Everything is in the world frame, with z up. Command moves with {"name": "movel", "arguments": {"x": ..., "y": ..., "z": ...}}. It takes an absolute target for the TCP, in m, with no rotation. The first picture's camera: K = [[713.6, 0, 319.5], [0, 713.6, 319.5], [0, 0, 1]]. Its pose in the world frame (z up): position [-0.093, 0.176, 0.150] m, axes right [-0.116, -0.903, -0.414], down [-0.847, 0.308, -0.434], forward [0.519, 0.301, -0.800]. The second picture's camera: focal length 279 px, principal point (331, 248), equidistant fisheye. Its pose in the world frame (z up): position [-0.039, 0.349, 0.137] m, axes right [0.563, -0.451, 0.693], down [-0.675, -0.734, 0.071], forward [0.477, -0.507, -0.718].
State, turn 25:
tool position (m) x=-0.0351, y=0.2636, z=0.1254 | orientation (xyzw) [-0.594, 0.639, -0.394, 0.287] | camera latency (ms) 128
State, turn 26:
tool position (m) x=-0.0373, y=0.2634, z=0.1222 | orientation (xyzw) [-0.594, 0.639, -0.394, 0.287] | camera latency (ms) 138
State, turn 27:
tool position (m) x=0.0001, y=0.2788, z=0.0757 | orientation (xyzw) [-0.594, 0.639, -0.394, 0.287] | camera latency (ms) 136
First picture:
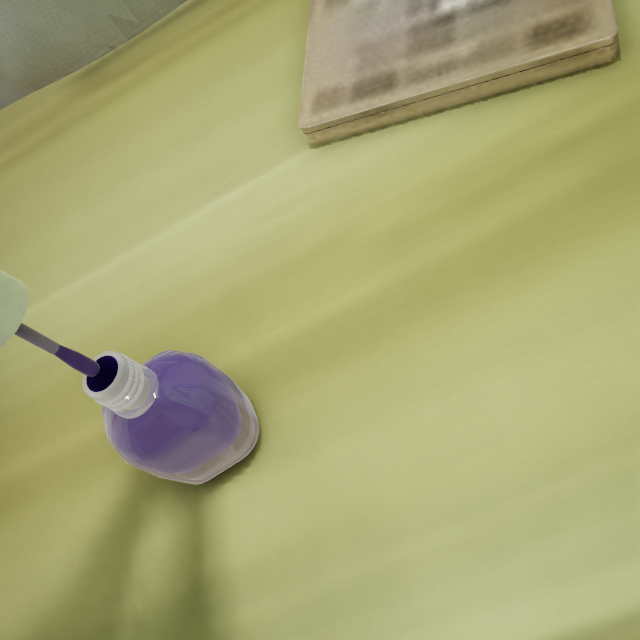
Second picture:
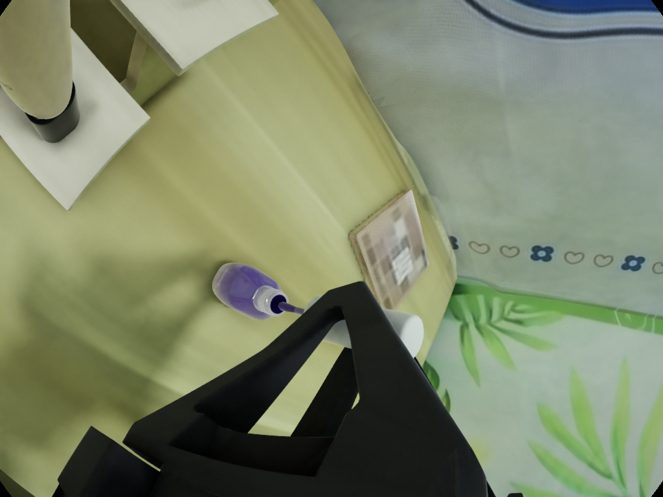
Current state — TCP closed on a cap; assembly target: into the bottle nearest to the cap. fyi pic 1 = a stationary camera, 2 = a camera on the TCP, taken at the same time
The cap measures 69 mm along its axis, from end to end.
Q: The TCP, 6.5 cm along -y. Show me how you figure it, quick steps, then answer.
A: Now at x=0.0001, y=0.2788, z=0.0757
Move by x=0.0000, y=-0.0650, z=0.0000
x: 0.0001 + 0.0000 = 0.0001
y: 0.2788 - 0.0650 = 0.2138
z: 0.0757 + 0.0000 = 0.0757
Answer: {"name": "movel", "arguments": {"x": 0.0001, "y": 0.2138, "z": 0.0757}}
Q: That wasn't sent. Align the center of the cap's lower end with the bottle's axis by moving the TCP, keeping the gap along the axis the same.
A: {"name": "movel", "arguments": {"x": 0.0003, "y": 0.2787, "z": 0.0757}}
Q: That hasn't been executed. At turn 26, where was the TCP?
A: x=-0.0373, y=0.2634, z=0.1222
